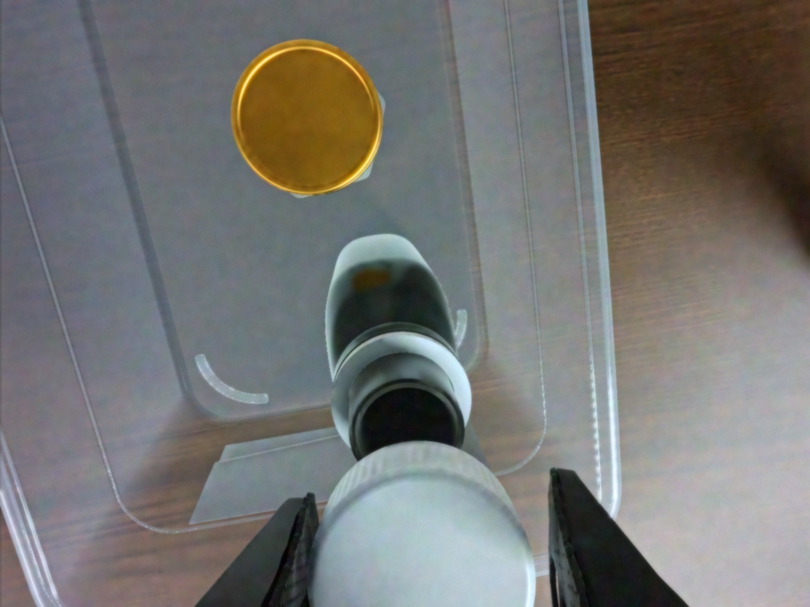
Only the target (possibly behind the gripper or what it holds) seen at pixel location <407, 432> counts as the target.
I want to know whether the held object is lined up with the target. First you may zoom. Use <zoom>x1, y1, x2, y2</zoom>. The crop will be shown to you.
<zoom>230, 197, 640, 607</zoom>
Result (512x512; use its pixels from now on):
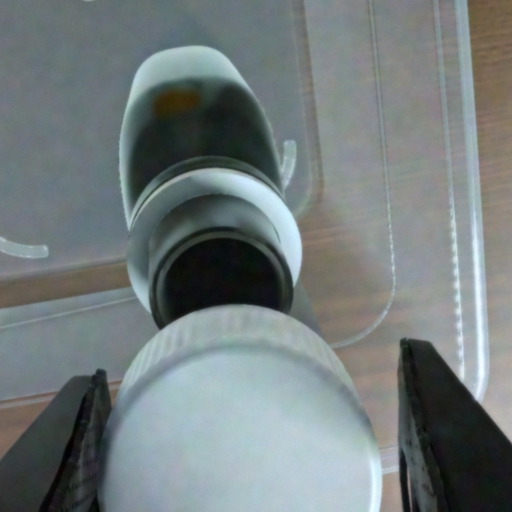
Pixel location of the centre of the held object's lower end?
(236,426)
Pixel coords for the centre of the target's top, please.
(221,293)
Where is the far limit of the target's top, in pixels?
(232,359)
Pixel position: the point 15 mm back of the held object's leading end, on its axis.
(239,479)
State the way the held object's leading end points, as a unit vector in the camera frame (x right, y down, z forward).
[0.01, 0.01, 1.00]
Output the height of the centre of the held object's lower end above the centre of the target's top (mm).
25.6 mm
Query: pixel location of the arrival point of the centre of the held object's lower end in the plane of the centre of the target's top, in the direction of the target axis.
(221,329)
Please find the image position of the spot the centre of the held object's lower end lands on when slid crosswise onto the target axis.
(237,382)
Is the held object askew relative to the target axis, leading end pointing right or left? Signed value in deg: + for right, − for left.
2
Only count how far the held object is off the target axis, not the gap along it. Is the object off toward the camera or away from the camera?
away from the camera
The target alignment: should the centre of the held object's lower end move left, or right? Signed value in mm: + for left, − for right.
-1.0
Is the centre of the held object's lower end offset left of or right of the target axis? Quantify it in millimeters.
Left, 1.0 mm
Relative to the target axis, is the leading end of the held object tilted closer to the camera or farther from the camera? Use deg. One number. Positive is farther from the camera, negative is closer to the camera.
14
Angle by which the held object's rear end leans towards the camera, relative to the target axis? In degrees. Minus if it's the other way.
14
